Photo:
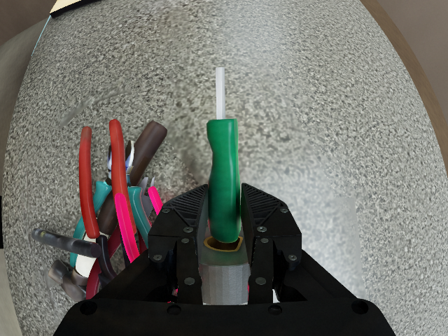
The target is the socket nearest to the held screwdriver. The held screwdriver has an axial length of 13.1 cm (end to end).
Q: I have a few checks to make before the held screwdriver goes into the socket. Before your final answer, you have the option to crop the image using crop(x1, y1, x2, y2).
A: crop(160, 140, 310, 290)
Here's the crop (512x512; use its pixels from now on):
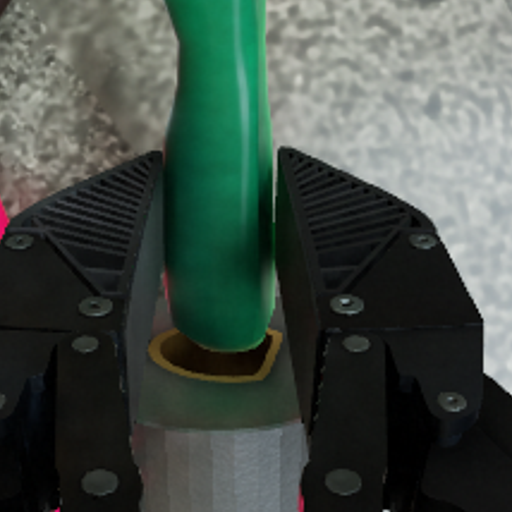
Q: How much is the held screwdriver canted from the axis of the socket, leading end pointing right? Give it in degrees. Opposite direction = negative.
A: 1
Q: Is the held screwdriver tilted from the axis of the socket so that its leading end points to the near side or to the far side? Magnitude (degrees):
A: far side, 5°
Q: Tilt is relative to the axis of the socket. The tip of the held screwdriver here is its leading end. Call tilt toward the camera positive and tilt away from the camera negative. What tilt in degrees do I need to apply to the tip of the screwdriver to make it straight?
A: +5°
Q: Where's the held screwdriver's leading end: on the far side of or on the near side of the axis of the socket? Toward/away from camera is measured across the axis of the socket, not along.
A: near side
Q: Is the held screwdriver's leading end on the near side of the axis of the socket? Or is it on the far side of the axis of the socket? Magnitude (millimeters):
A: near side, 4.0 mm
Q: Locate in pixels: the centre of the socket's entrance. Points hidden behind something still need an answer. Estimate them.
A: (220, 349)
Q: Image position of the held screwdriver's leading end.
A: (227, 340)
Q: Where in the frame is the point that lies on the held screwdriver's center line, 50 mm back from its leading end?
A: (220, 140)
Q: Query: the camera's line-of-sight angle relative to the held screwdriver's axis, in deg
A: 58°
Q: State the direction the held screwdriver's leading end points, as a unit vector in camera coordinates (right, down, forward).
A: [0.03, 0.97, 0.24]
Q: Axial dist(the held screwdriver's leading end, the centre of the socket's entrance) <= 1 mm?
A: no
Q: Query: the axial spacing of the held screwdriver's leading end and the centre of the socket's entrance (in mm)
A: 4.6 mm
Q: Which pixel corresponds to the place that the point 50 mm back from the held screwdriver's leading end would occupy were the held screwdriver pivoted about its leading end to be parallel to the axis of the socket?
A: (224, 134)
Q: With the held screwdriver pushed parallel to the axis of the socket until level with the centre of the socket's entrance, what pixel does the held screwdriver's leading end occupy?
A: (227, 357)
